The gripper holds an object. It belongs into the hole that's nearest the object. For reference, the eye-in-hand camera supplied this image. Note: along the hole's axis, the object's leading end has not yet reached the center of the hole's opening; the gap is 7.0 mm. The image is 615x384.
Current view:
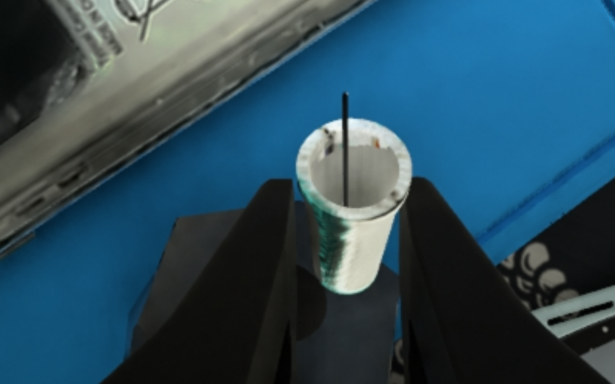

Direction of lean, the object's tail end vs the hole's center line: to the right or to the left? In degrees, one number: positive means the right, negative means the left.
-7
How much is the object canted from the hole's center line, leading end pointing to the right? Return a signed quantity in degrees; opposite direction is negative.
7
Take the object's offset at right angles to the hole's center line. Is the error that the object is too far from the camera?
Yes
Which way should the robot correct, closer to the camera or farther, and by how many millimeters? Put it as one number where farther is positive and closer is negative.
-1.6 mm
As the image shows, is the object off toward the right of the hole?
Yes
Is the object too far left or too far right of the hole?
right
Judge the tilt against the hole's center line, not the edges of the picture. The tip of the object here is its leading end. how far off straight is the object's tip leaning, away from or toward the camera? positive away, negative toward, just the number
+17°
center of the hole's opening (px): (275, 298)
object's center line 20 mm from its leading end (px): (352, 175)
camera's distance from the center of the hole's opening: 12.8 cm
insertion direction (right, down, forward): [-0.20, 0.83, 0.52]
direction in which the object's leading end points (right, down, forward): [-0.02, 0.69, 0.72]
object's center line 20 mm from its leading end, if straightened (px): (385, 139)
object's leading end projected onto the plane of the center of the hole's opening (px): (333, 305)
